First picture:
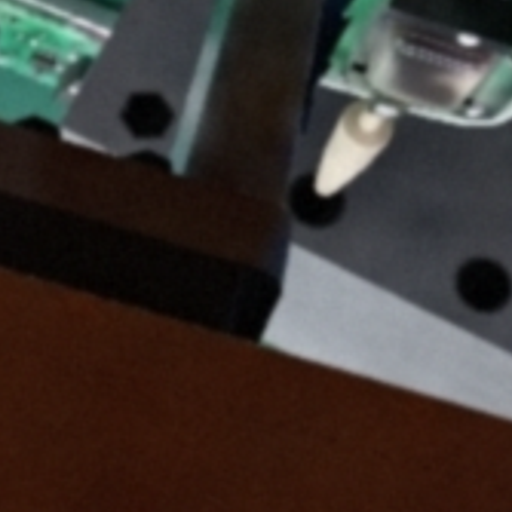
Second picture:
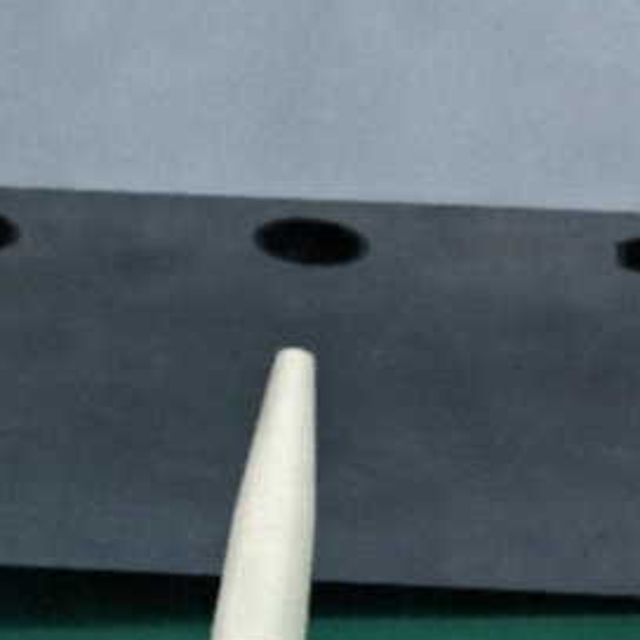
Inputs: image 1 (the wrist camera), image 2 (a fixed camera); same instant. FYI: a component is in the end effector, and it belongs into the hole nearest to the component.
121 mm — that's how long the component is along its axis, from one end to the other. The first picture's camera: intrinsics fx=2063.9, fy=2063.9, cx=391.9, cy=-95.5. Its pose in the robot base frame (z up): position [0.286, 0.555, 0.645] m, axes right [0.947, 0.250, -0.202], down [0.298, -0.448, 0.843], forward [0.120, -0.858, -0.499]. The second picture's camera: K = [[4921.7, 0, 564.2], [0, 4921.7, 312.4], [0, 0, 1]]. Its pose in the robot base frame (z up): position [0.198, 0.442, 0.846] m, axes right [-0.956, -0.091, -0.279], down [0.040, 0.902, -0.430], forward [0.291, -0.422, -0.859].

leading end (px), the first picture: (324, 186)
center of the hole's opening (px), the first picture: (315, 200)
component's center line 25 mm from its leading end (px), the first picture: (369, 121)
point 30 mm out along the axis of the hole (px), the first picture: (366, 124)
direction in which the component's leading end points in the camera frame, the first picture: [-0.25, 0.45, 0.86]
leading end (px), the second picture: (295, 356)
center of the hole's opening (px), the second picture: (310, 242)
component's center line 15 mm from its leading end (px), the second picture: (271, 543)
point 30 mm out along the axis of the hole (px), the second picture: (264, 613)
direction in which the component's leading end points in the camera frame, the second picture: [0.10, -0.90, 0.42]
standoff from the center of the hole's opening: 10.3 mm
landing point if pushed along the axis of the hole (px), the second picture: (311, 231)
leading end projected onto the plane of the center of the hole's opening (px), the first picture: (308, 210)
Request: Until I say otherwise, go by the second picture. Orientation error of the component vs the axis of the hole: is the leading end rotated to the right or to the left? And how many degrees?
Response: 0.3 degrees right
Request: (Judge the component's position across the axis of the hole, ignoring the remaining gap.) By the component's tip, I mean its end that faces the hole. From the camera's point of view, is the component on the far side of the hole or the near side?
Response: The near side
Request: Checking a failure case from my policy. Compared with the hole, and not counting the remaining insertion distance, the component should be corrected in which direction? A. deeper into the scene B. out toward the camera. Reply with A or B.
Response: A
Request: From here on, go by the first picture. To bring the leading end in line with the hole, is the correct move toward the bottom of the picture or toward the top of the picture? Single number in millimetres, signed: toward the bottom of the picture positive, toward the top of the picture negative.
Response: -1.7
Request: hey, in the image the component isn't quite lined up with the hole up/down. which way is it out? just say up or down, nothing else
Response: down
